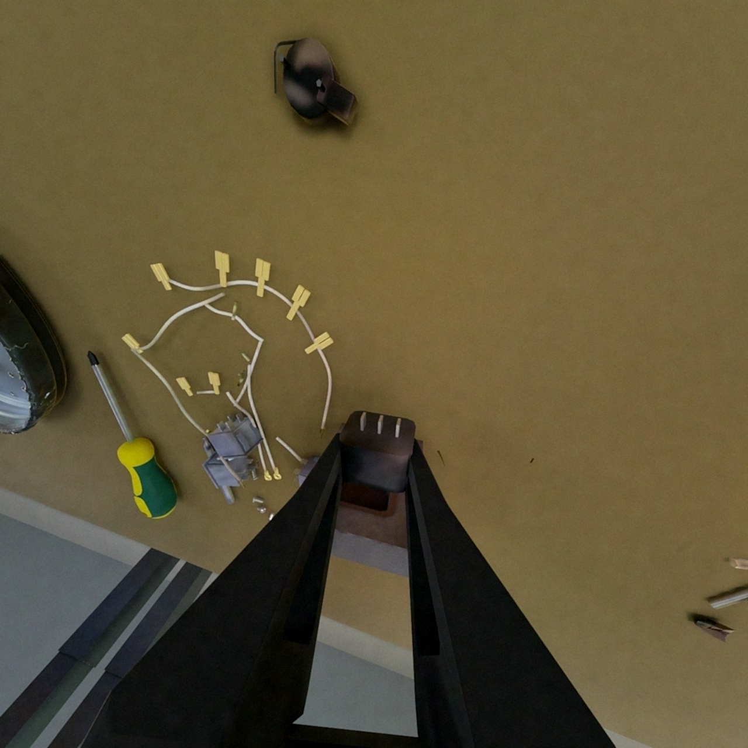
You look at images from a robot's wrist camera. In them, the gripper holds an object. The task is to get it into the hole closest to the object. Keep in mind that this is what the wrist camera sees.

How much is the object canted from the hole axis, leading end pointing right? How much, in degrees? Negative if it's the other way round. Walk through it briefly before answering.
Leading end at (377, 466)
20 mm back along its center line: (378, 432)
If it were straight, that would be at (383, 433)
The difference has a component of 4.8 px left
At about 2.51 px/mm, that's 4.8 / 2.51 = 1.9 mm
Its back end leans asin(1.9 / 20) = 5° that way, so its leading end points right
Answer: 5
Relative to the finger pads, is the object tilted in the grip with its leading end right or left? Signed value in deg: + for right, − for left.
0
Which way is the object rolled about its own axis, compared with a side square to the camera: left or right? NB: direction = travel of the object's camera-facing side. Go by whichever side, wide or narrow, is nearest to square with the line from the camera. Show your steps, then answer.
Across its leading end, its midline runs from (347, 460) to (409, 473)
Square to the camera, that would run from (345, 465) to (409, 468)
So it's rolled about 11° left
Answer: Left
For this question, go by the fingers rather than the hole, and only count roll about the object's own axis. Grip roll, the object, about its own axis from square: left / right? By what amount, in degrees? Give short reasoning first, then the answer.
Across its leading end, its midline runs from (347, 460) to (409, 473)
Square in the fingers, that would run from (345, 464) to (409, 468)
So it's rolled about 11° left
Answer: Left, 11°
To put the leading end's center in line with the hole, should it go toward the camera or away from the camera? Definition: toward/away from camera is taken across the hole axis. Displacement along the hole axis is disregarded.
Away
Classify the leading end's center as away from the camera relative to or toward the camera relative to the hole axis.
Toward
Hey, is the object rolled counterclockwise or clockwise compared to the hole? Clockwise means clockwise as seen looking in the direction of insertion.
Clockwise
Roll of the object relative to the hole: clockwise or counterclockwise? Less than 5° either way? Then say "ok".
ok
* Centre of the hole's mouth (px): (364, 486)
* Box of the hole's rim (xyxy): [331, 463, 393, 513]
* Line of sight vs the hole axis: 35°
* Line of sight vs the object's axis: 39°
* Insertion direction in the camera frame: [-0.12, 0.86, 0.50]
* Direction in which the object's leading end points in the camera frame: [-0.02, 0.87, 0.50]
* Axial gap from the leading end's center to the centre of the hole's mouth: 36.1 mm
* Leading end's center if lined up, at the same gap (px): (371, 440)
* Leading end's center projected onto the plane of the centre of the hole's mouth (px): (368, 513)
